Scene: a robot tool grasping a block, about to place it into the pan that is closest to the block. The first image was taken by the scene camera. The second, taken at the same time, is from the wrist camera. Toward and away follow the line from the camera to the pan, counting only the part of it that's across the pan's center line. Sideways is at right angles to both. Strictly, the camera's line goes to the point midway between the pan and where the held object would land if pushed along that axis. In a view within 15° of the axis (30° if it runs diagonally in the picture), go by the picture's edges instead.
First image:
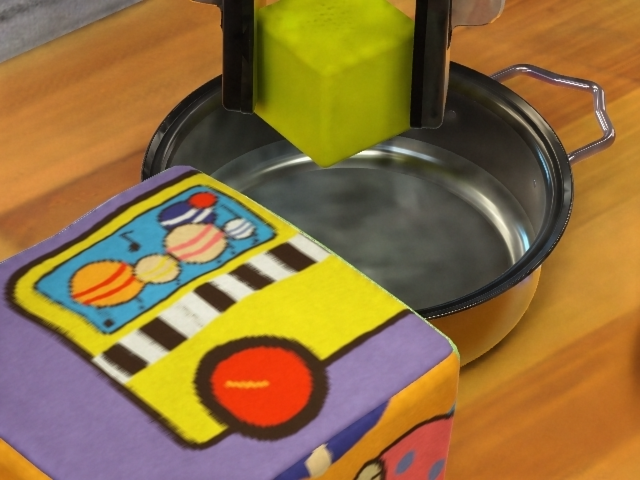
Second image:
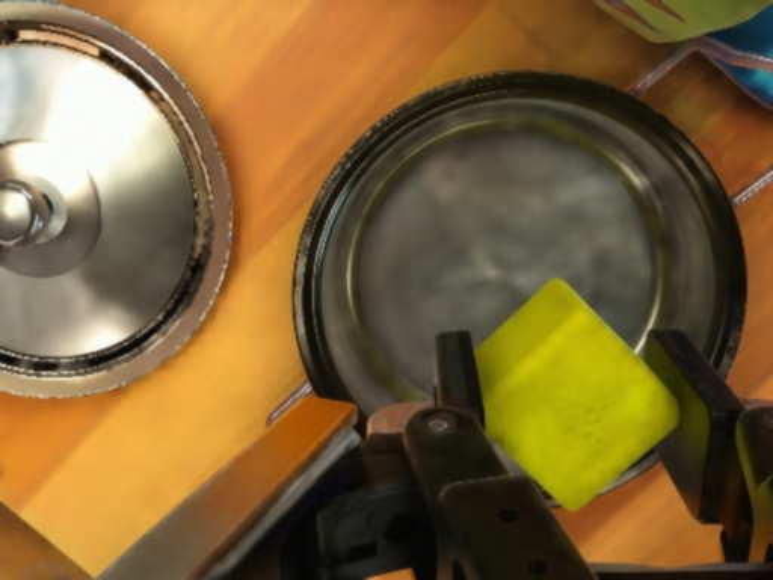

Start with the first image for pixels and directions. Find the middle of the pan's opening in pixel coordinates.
(357, 176)
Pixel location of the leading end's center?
(334, 119)
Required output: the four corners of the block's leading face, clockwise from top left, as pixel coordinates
(248, 111), (345, 68), (421, 127), (323, 173)
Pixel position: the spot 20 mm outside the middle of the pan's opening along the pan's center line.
(359, 108)
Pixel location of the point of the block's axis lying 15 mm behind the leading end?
(335, 68)
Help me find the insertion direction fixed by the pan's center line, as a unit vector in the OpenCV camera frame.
[-0.01, 0.75, 0.66]
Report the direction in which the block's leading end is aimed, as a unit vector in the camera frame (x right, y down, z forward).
[-0.01, 0.76, 0.65]
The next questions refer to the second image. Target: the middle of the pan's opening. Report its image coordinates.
(517, 304)
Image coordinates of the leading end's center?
(551, 365)
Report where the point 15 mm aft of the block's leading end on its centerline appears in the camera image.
(564, 389)
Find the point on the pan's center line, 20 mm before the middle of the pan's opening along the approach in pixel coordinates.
(529, 327)
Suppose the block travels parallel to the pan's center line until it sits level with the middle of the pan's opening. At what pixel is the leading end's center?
(546, 356)
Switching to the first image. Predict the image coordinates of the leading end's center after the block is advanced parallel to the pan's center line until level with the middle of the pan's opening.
(334, 141)
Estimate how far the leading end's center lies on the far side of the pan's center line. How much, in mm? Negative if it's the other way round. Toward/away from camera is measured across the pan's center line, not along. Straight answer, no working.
12.7
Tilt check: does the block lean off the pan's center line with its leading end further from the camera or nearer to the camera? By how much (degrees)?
Nearer, 1 deg
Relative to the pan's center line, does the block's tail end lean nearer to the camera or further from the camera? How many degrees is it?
Further, 1 deg
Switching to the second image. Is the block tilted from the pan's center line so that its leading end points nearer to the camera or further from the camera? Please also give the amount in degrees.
Nearer, 1 deg
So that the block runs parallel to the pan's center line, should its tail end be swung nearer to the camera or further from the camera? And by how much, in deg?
Nearer, 1 deg
